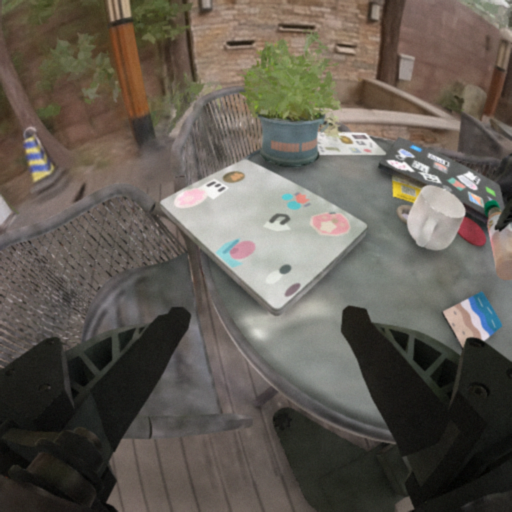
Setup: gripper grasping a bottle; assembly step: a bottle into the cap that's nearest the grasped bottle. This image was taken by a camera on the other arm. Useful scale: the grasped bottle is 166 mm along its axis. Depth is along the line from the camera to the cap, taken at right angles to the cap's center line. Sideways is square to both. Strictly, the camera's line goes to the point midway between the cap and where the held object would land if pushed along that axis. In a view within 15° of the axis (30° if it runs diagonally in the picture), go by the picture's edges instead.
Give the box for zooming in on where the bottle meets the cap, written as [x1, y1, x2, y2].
[412, 180, 512, 280]
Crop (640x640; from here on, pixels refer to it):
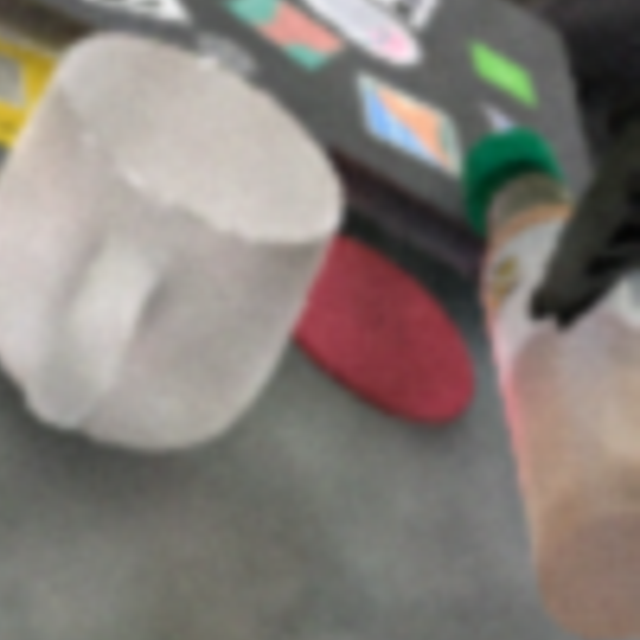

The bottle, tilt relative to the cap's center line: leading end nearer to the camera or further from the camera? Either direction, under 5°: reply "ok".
Further

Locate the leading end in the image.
[533, 216]

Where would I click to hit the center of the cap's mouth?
[517, 203]

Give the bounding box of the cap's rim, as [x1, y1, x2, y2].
[475, 165, 559, 239]

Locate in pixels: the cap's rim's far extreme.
[526, 237]

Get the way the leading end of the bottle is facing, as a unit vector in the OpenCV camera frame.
[0.48, -0.69, 0.54]

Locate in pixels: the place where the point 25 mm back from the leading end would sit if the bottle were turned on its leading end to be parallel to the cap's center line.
[547, 268]

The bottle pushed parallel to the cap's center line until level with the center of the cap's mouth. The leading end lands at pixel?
[524, 186]
